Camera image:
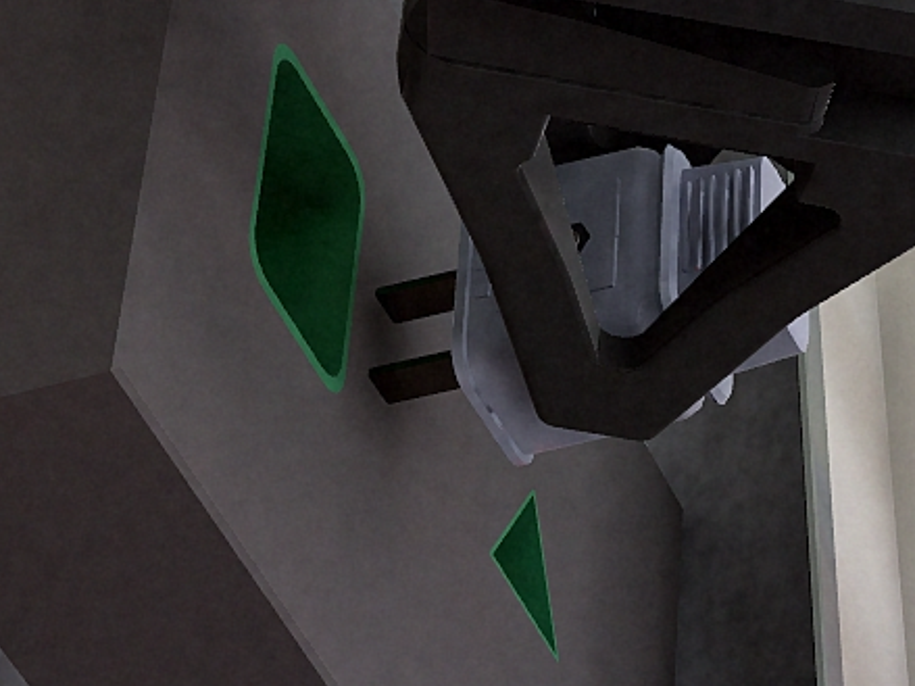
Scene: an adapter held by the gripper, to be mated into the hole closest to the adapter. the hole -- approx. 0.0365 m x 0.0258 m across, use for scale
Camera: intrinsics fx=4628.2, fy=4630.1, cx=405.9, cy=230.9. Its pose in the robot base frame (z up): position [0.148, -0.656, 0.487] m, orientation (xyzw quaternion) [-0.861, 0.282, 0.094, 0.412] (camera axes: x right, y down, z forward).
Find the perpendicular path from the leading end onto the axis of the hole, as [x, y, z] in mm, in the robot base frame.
[1.8, 3.0, 21.2]
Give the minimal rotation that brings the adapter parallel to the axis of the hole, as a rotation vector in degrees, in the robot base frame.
[0, 0, 1]
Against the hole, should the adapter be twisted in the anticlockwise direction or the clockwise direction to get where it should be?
clockwise
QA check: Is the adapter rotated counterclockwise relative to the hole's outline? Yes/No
Yes
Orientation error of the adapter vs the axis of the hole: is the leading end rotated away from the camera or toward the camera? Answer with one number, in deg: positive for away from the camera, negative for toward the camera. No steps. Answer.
1
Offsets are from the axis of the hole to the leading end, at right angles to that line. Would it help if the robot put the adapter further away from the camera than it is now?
No
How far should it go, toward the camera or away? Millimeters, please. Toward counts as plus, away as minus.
+12.0 mm
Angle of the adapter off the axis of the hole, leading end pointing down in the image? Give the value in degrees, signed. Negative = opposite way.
0
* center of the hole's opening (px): (309, 216)
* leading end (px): (380, 346)
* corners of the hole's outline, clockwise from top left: (280, 43), (363, 180), (338, 393), (250, 256)
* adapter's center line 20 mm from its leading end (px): (526, 313)
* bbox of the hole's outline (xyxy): [250, 43, 363, 393]
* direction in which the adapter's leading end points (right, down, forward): [-0.91, 0.22, 0.35]
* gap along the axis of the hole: 0.7 mm
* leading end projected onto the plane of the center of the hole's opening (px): (375, 347)
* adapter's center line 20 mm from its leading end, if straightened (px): (527, 312)
